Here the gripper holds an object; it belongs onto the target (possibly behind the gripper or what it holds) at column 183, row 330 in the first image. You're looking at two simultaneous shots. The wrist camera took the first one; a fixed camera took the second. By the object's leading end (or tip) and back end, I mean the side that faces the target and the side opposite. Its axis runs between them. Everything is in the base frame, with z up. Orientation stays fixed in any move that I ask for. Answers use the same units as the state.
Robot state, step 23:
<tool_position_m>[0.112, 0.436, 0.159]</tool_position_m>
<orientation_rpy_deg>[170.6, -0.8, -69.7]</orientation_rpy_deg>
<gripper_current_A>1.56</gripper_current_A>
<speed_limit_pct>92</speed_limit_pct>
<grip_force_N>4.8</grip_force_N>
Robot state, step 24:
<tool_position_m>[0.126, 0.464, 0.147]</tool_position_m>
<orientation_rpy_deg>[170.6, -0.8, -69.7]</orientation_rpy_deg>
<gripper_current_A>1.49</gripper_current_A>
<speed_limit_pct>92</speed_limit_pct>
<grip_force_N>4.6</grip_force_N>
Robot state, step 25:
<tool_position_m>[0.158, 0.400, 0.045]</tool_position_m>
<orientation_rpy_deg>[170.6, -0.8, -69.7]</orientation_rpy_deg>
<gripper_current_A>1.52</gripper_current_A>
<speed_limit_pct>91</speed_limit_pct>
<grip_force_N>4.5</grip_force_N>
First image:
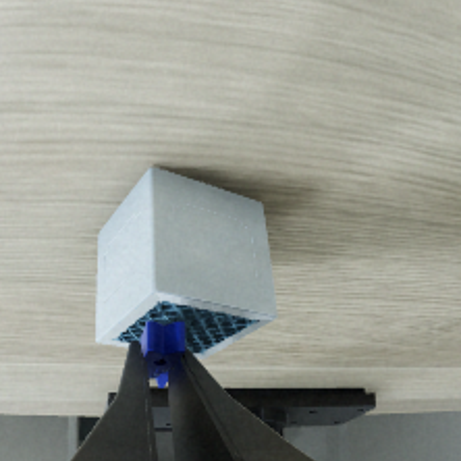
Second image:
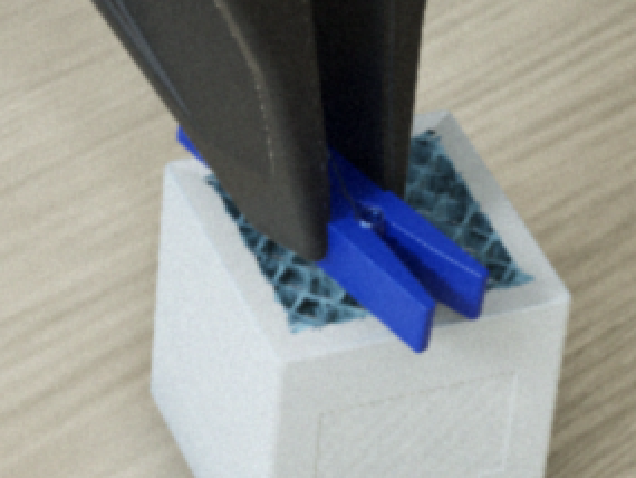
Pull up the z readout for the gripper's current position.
0.045 m
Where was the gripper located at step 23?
[0.112, 0.436, 0.159]
